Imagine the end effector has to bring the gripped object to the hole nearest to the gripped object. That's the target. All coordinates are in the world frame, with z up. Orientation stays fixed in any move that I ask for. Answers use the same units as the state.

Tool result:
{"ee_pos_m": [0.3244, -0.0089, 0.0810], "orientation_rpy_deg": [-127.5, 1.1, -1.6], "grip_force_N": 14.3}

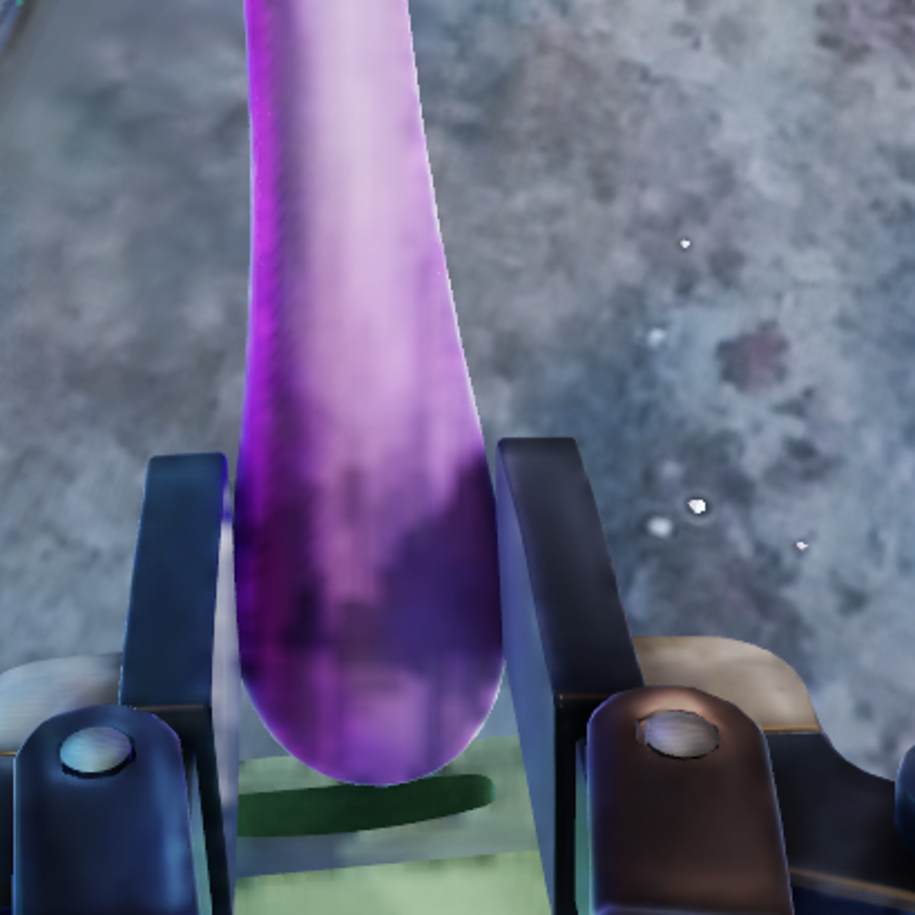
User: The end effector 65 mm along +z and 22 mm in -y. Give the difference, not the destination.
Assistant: [0.0000, -0.0220, 0.0650]
